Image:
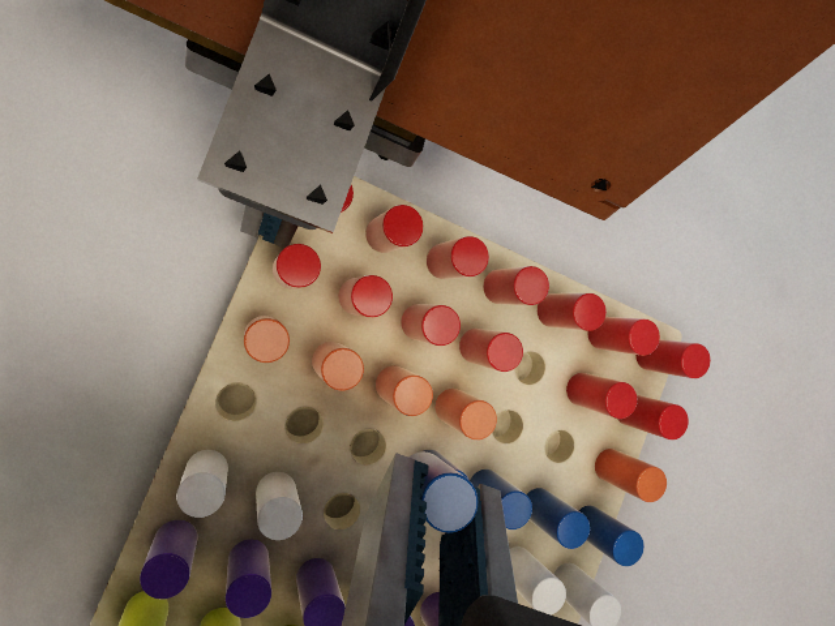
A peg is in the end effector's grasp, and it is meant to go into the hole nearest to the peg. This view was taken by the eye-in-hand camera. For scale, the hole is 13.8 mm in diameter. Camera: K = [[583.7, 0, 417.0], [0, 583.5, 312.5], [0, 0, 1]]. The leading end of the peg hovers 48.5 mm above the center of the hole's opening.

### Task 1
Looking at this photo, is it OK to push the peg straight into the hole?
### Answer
No. Swing the peg's back end 6.8 degrees to the right and 7.4 degrees toward the bottom of the picture, pivoting on its leading end. Shift the peg 7.4 mm to the left and 2.8 mm toward the bottom of the picture. Then guide it straight in.
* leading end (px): (422, 474)
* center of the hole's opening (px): (368, 447)
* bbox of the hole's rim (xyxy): [350, 429, 385, 464]
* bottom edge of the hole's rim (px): (368, 465)
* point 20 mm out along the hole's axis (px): (379, 460)
